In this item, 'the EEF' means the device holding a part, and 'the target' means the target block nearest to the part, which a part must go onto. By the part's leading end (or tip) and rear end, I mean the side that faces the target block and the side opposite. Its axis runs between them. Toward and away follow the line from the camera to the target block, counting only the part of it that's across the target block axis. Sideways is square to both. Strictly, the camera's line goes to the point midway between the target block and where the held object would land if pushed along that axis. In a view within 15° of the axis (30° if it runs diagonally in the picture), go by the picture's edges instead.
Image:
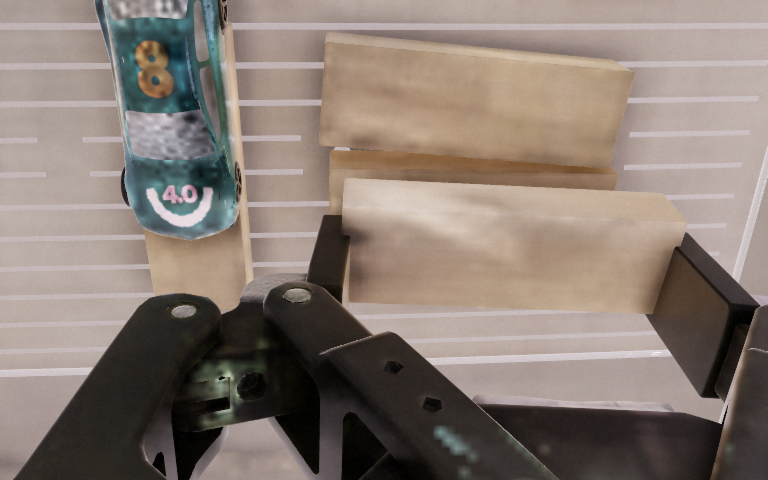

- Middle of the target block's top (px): (471, 217)
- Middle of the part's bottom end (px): (498, 231)
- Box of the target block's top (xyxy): [328, 168, 619, 262]
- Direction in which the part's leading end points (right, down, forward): [-0.02, -0.51, 0.86]
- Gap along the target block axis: 15.2 mm
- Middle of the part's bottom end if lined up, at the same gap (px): (481, 244)
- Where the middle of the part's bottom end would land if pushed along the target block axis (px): (486, 206)
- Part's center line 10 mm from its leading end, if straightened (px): (506, 250)

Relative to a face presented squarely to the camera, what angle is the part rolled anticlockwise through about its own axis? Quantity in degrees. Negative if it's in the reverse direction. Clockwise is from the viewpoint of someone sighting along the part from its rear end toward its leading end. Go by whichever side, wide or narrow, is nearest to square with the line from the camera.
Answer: -25

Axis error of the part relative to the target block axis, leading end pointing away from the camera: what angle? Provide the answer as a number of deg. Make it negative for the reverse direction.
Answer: -2

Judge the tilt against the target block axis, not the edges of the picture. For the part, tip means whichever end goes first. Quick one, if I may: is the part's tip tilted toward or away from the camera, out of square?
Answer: Toward

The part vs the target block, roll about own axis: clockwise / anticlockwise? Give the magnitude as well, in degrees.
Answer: Clockwise, 1°

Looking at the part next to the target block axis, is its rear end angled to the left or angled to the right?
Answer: Left

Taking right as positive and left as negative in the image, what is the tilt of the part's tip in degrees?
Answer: 3°

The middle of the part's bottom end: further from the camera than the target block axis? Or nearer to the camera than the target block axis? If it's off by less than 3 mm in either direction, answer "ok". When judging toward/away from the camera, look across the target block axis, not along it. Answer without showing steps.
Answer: ok
